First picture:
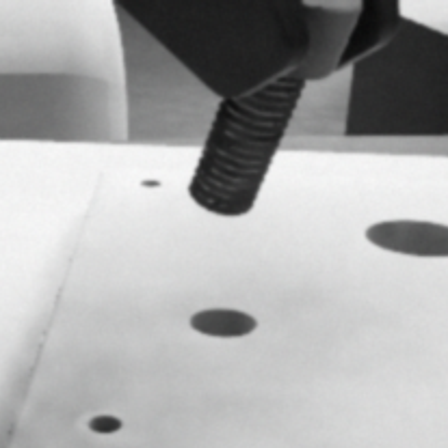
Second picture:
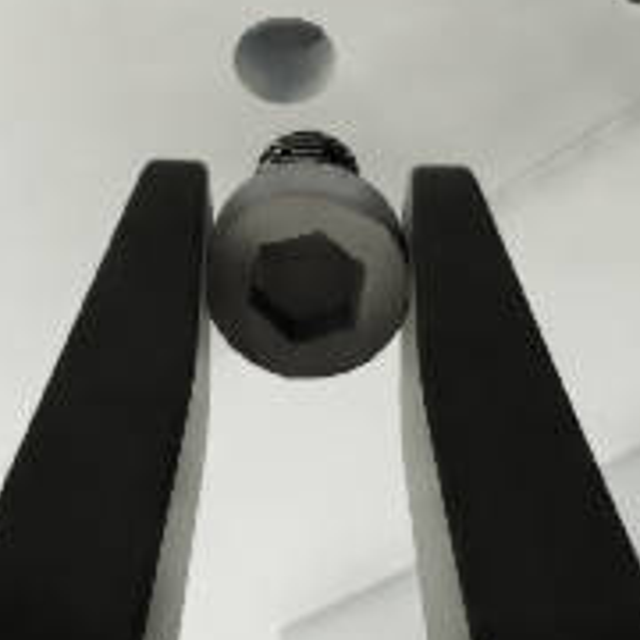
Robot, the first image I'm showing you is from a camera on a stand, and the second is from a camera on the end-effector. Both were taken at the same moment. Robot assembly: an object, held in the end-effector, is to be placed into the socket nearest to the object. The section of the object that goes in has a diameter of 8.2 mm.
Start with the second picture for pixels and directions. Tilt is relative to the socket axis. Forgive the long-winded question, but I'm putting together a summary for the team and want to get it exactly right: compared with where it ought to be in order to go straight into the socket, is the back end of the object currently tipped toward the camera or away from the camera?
Toward
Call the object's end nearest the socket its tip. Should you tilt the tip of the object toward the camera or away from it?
toward
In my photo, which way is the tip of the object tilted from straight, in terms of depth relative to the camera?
Away from the camera
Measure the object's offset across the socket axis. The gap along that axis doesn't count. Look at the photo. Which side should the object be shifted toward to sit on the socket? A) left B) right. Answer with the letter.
A
